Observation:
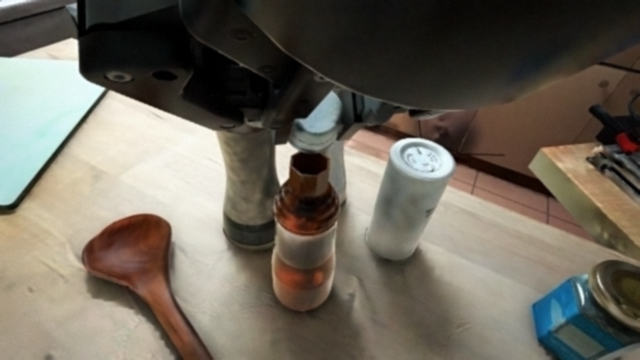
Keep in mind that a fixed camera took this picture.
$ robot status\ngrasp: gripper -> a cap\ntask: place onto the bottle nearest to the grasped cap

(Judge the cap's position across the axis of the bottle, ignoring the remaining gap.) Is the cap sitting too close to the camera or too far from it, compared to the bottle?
Too far
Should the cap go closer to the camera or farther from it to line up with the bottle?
Closer
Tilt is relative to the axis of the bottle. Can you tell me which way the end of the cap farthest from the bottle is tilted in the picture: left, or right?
Right
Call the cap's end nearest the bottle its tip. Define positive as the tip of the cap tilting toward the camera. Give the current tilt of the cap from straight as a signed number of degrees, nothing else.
-26
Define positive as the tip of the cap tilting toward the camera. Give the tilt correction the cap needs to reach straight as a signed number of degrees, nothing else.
26
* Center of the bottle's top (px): (310, 162)
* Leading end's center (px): (310, 128)
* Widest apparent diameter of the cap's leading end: 55 px
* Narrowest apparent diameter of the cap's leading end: 49 px
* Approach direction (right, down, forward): [-0.07, 0.70, 0.71]
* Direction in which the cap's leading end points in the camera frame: [-0.16, 0.31, 0.94]
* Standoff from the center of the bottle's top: 21 mm
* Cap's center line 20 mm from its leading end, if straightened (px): (312, 95)
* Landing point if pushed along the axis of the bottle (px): (308, 157)
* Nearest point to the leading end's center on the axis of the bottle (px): (312, 133)
